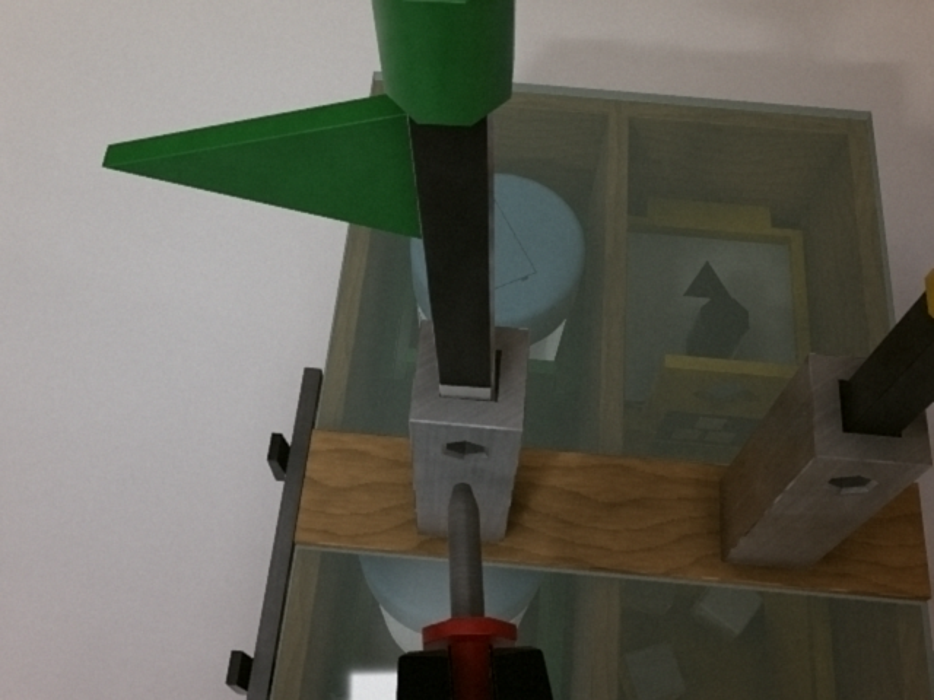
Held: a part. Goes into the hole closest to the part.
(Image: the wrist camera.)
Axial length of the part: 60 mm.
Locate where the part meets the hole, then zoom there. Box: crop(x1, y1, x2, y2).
crop(290, 380, 560, 650)
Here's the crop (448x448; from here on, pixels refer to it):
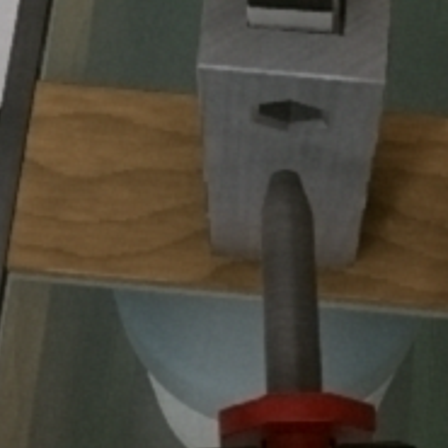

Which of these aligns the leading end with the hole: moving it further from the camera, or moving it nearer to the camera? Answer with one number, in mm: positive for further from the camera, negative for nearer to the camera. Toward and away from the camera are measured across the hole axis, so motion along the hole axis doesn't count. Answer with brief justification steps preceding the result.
Leading end at (284, 174), hole at (289, 116)
Gap along the axis ≈ 4.7 mm
Pushed straight in, it lands at (287, 135)
Its miss has a component of 19.2 px further from the camera
Scale that way ≈ 3.22 px/mm
Offset = 19.2 / 3.22 = 6.0 mm
So: -6.0

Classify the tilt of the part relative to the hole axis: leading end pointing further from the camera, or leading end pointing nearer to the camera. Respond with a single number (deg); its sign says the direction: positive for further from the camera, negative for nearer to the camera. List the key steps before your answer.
If it were straight, the part would be seen about 71° from end-on
It's seen about 67° from end-on
Its rear end leans 71 - 67 = 4° nearer to the camera, so its leading end points further from the camera
So: 4

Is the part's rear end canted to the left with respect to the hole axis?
No

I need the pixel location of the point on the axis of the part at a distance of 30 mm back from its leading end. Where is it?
(297, 444)

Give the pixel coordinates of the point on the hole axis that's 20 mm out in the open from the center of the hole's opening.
(272, 294)

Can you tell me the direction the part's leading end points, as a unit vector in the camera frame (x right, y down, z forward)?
[-0.05, -0.86, 0.51]

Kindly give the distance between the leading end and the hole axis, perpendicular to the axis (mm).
6.0 mm
